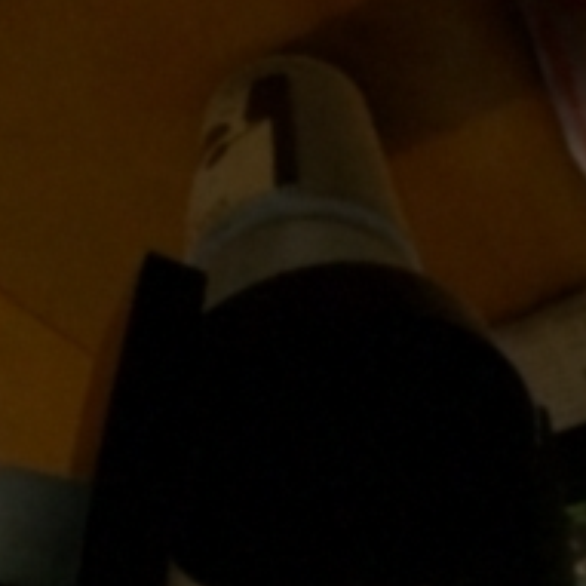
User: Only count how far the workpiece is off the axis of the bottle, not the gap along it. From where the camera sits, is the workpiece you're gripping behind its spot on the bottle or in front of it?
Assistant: In front
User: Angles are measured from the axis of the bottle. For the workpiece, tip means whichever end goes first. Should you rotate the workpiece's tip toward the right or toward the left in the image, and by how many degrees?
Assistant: Toward the right, 7°
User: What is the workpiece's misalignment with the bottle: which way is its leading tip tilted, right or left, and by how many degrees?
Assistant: Left, 7 degrees
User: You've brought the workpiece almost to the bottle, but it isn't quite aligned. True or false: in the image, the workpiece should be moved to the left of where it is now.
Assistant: True
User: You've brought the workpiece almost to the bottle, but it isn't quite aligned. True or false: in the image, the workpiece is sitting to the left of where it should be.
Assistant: False
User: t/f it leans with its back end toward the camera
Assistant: true
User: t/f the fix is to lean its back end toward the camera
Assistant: false
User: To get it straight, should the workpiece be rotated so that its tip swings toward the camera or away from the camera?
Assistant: Toward the camera
